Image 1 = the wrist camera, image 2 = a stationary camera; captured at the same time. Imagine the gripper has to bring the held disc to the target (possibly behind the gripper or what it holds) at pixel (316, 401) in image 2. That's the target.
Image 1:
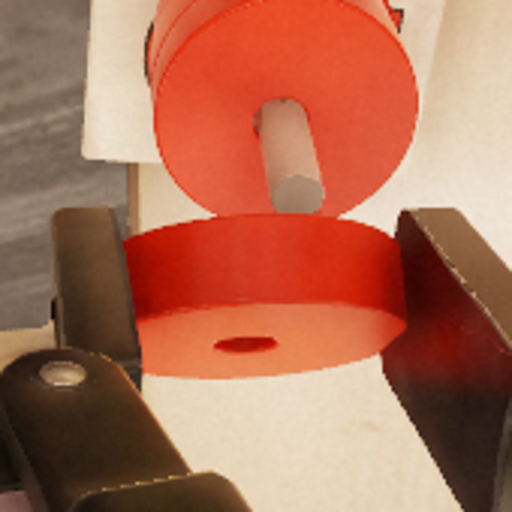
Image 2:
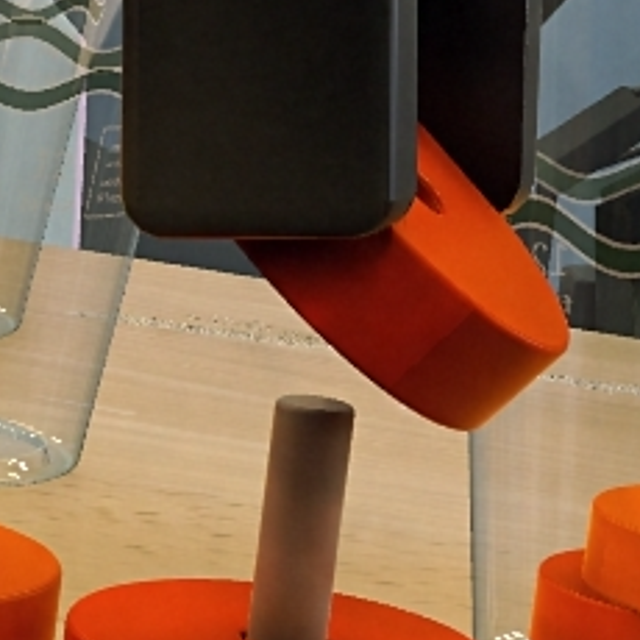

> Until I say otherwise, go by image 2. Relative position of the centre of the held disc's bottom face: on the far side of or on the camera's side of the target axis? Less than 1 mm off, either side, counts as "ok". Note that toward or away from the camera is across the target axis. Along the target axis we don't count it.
camera's side
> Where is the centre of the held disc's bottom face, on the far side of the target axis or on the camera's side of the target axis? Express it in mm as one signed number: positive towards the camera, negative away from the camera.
7.8
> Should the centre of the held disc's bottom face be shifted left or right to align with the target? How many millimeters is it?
0.7 mm right
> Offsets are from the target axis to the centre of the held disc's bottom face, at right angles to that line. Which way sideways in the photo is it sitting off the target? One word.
left
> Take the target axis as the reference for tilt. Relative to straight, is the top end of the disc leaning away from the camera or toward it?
It leans 8 degrees toward the camera.
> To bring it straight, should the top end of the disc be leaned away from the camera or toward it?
Lean it 8 degrees away from the camera.
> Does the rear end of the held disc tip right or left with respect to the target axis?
right
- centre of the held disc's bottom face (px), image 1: (243, 262)
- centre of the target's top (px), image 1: (297, 198)
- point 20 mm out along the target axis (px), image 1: (316, 286)
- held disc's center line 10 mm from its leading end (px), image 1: (249, 343)
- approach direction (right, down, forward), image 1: [0.04, -0.55, 0.83]
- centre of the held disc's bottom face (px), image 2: (324, 263)
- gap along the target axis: 13.0 mm
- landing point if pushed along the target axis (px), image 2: (305, 419)
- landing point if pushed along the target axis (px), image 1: (236, 207)
